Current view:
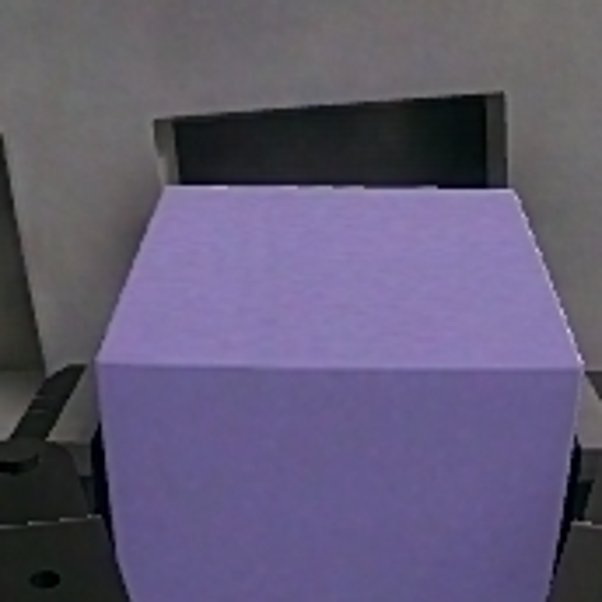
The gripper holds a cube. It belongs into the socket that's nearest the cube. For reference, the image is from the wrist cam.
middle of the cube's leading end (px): (337, 340)
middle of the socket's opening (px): (340, 267)
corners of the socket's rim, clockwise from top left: (151, 118), (505, 91), (508, 397), (193, 420)
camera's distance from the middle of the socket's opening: 16.6 cm
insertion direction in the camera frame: [-0.01, -0.33, 0.94]
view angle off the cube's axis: 29°
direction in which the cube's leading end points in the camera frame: [0.02, -0.35, 0.94]
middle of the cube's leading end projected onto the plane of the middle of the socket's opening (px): (336, 329)
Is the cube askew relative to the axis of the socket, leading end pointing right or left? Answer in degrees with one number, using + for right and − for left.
+2
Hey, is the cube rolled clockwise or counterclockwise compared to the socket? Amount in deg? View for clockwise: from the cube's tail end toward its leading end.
clockwise, 5°
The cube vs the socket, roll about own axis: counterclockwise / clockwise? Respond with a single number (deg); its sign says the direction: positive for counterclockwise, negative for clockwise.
-5
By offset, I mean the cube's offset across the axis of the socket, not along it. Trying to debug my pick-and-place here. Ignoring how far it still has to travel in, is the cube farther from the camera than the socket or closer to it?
Farther
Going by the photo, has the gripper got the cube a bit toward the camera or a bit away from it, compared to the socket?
A bit away from the camera, 10.5 mm.
